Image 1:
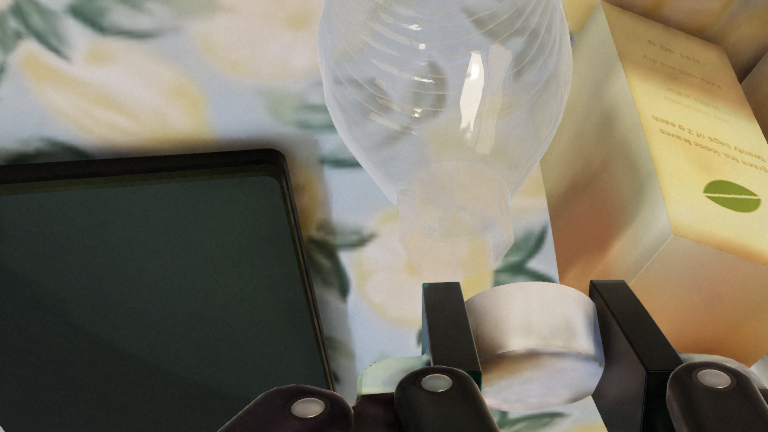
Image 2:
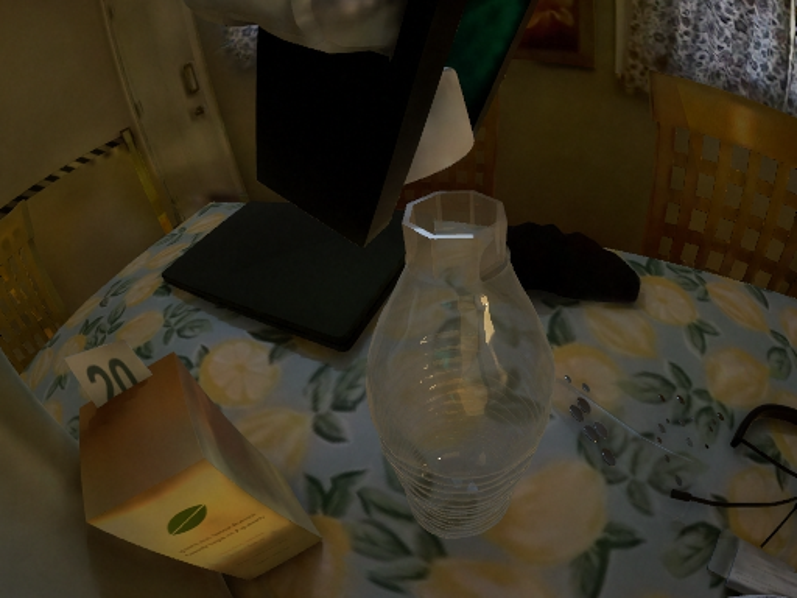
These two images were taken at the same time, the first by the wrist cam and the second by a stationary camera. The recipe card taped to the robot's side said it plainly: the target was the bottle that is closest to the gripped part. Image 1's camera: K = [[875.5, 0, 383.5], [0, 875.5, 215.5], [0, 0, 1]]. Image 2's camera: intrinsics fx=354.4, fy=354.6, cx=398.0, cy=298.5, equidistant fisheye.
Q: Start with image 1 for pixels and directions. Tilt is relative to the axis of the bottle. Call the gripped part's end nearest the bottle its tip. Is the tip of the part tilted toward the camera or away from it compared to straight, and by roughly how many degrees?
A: Toward the camera, 10°
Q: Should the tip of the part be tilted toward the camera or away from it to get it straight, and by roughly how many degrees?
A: Away from the camera, 10°
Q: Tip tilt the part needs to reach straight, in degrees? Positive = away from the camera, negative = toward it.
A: +10°
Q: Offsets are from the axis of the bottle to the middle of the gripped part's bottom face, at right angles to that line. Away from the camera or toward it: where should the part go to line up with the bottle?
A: Toward it
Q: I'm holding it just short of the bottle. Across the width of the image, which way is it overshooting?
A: To the right.
